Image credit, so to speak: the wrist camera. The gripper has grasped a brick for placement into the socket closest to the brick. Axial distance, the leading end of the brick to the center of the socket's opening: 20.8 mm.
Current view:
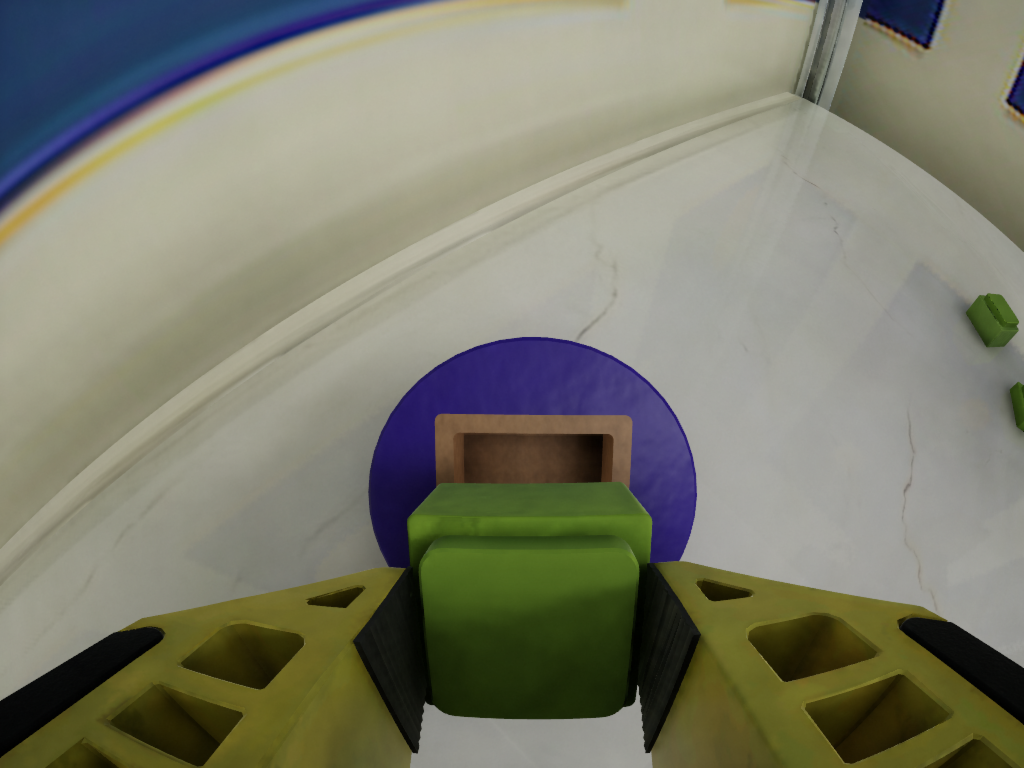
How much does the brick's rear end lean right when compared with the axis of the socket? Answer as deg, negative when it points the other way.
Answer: -1
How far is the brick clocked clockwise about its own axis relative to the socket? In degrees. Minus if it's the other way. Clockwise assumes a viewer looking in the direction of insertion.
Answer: -1
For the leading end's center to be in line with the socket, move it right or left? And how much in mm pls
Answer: 0 mm
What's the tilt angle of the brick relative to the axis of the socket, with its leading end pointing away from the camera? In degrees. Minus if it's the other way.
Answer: +3
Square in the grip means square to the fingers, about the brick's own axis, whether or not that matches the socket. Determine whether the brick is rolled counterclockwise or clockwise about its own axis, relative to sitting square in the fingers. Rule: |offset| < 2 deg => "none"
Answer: none
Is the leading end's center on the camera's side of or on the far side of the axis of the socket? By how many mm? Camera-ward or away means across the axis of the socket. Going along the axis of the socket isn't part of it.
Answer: Far side, 4 mm
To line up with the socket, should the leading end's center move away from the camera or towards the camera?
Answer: Towards
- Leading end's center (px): (531, 570)
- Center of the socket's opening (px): (532, 510)
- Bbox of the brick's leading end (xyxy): [436, 481, 626, 643]
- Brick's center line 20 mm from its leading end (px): (529, 629)
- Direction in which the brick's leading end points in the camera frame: [0.05, -0.02, 1.00]
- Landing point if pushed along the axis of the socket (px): (532, 527)
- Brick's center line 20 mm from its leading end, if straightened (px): (530, 635)
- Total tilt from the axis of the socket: 3 deg
